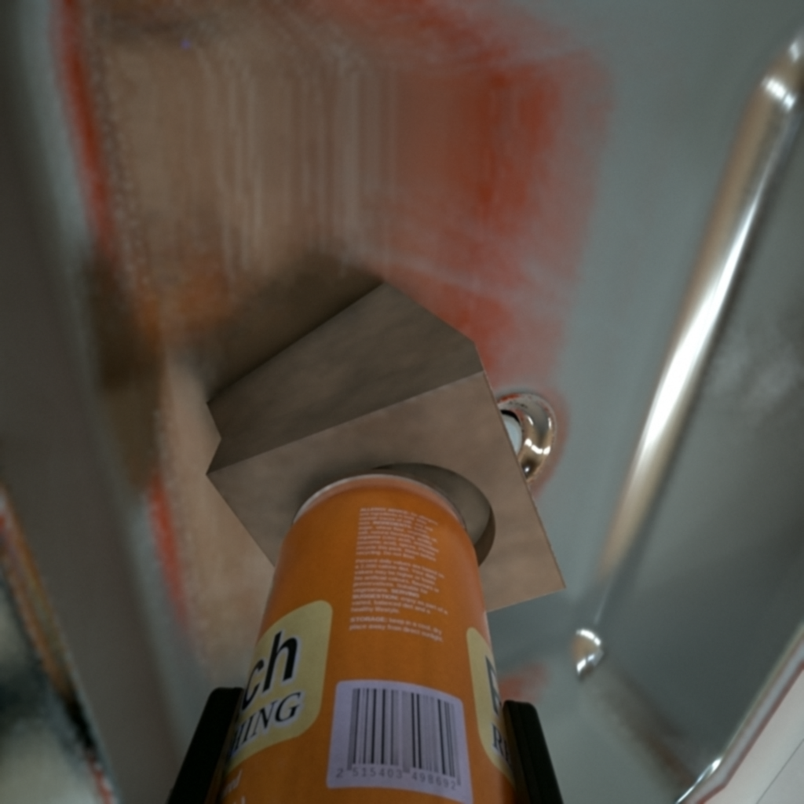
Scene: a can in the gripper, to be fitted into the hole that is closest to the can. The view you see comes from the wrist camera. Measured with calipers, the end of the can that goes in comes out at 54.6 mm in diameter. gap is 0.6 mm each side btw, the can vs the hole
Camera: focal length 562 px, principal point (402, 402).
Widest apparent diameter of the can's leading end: 176 px
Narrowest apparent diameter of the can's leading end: 133 px
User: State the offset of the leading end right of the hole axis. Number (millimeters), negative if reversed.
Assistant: -9
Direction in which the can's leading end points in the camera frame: [-0.01, -0.48, 0.87]
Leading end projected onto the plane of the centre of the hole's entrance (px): (379, 527)
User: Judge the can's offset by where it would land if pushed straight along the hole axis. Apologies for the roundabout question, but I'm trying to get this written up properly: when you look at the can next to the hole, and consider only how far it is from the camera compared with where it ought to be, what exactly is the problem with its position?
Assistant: It's too close to the camera
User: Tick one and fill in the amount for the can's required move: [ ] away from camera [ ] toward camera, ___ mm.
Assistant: Away from camera, 4 mm
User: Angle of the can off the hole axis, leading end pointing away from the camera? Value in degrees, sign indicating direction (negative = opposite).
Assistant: 1
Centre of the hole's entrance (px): (406, 535)
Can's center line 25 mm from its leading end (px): (376, 605)
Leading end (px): (379, 539)
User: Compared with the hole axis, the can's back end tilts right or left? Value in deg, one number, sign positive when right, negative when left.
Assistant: -1
